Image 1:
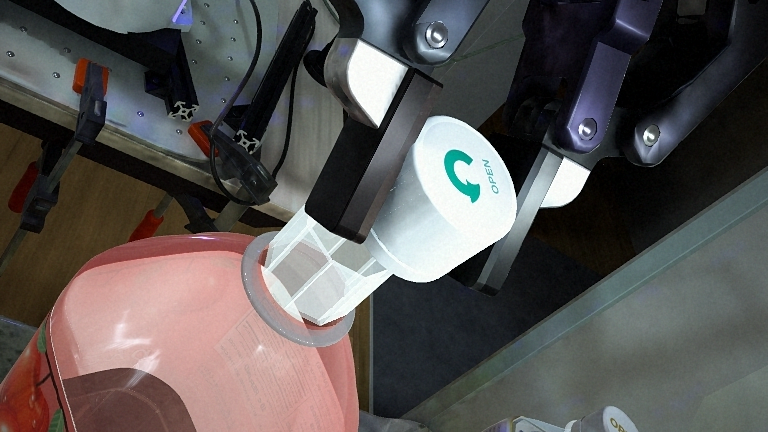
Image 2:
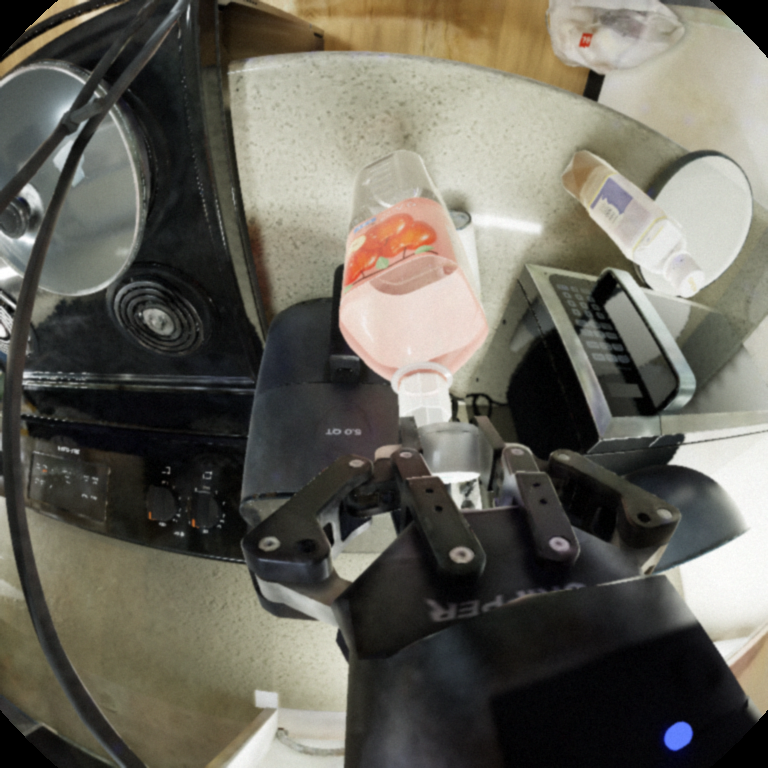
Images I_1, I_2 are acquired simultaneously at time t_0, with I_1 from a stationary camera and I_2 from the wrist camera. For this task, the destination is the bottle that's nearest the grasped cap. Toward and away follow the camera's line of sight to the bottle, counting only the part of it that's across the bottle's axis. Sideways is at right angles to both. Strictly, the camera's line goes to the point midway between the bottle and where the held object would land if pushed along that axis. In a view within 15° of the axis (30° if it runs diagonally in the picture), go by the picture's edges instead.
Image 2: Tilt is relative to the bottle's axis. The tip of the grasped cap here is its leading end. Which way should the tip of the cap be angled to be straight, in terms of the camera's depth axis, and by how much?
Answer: Away from the camera, 10°
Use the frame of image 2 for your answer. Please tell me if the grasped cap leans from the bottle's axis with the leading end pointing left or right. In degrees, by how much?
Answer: 3° right
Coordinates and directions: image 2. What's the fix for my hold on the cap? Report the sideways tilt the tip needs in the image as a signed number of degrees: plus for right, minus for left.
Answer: -3°
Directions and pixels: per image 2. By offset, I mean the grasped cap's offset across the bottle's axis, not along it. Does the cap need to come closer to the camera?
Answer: No.
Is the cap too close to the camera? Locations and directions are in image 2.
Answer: Yes.
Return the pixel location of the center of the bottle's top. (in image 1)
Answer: [352, 234]
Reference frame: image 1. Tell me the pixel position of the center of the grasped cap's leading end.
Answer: [403, 220]
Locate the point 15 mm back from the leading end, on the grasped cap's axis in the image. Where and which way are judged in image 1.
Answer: [444, 191]
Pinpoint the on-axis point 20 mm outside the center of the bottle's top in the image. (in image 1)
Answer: [405, 183]
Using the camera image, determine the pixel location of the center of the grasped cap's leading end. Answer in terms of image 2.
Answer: [445, 431]
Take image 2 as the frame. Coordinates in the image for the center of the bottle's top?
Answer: [425, 419]
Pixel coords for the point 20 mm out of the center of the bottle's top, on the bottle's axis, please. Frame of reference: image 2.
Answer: [429, 456]
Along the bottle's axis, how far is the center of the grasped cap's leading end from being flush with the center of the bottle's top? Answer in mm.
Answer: 8.5 mm
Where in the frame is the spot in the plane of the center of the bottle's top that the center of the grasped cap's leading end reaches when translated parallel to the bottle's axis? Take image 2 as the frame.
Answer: [443, 416]
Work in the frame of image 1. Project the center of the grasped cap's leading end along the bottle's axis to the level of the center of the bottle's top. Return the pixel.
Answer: [381, 240]
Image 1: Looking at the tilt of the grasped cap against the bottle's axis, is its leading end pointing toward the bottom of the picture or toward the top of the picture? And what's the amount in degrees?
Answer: 5° up
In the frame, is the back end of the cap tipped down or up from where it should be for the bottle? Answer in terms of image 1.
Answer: down
